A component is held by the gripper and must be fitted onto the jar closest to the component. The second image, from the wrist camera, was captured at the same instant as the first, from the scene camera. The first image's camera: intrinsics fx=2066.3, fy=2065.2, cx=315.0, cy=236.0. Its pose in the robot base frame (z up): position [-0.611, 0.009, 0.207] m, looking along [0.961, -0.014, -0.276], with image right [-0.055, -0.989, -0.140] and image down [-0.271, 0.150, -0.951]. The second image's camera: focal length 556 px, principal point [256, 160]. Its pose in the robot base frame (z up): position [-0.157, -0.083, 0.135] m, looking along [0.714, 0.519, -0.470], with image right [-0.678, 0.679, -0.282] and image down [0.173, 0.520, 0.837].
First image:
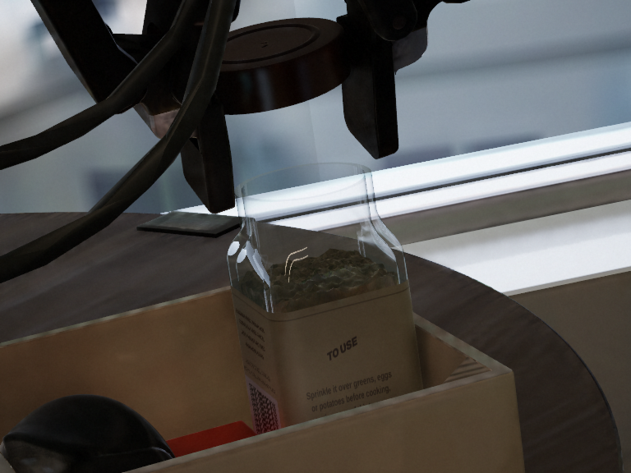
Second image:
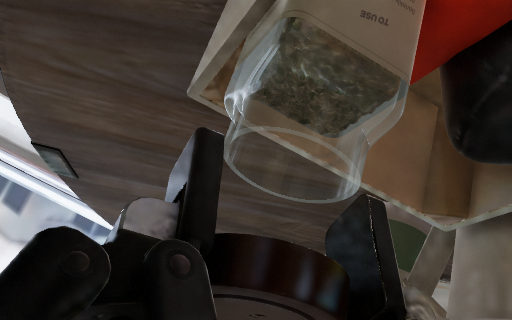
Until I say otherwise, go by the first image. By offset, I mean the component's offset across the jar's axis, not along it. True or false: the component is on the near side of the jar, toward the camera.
False

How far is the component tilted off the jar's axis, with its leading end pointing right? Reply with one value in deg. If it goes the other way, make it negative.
4

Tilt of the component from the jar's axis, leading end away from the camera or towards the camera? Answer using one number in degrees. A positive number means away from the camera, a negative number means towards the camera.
5

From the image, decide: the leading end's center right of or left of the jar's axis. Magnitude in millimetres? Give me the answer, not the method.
Left, 4 mm
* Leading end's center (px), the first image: [272, 85]
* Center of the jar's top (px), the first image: [302, 181]
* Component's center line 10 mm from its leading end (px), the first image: [264, 51]
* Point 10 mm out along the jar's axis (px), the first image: [297, 146]
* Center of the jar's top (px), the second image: [289, 168]
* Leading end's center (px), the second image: [263, 269]
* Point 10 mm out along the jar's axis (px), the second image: [280, 200]
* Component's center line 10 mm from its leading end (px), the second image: [256, 307]
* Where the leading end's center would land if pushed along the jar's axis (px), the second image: [290, 178]
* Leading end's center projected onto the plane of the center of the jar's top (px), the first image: [286, 180]

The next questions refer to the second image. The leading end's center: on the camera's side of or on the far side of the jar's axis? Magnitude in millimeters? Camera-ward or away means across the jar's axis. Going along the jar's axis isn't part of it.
Far side, 6 mm

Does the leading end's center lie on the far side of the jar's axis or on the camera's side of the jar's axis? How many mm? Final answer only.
Far side, 6 mm
